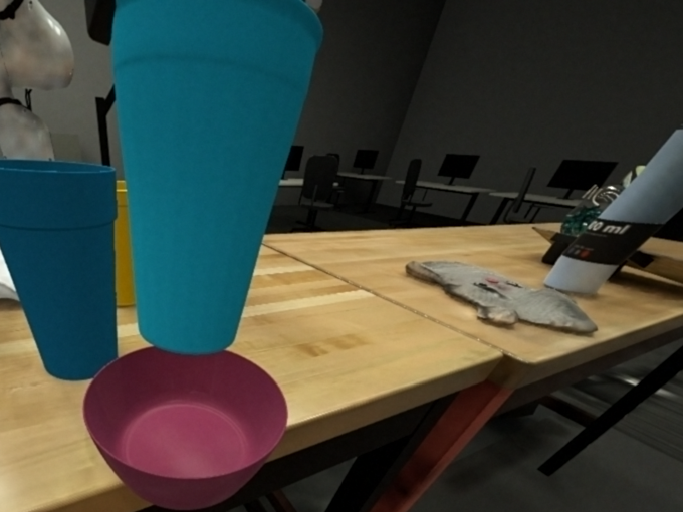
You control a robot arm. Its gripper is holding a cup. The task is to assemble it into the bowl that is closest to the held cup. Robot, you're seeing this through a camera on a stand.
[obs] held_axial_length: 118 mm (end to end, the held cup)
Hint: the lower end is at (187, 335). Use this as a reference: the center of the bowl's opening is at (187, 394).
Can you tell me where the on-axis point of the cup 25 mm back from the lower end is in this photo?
(191, 290)
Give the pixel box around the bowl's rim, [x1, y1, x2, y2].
[85, 344, 286, 476]
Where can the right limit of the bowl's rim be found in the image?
(284, 399)
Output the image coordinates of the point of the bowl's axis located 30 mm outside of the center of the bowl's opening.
(189, 351)
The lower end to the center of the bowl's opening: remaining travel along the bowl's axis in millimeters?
33.7 mm
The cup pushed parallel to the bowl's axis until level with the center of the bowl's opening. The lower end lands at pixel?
(184, 382)
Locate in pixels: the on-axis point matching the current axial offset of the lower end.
(190, 345)
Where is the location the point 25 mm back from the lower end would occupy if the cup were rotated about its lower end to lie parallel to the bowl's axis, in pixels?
(189, 292)
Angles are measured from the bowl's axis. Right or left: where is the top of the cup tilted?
right
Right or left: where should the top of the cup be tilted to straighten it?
left
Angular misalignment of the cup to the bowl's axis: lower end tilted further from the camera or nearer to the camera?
Nearer
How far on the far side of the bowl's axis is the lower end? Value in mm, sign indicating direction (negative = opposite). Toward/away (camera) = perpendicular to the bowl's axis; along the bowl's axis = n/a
+11.4
